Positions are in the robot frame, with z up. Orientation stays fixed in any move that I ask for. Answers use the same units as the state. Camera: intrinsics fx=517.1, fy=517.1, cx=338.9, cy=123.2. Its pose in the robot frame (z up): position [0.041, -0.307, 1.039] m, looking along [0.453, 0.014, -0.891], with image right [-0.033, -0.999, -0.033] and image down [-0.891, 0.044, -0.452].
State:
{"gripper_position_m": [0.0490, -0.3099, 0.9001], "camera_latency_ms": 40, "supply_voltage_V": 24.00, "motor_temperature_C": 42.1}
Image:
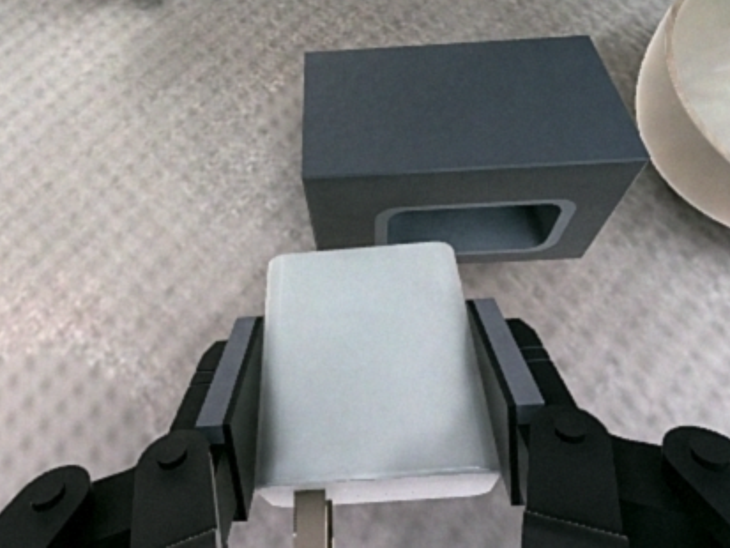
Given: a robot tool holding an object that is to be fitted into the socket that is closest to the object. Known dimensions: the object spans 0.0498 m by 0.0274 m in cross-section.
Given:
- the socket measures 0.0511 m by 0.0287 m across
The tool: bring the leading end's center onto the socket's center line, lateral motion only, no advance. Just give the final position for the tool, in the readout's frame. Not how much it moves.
[0.0473, -0.3441, 0.8927]

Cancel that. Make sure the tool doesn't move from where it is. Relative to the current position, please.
[0.0000, 0.0000, 0.0000]
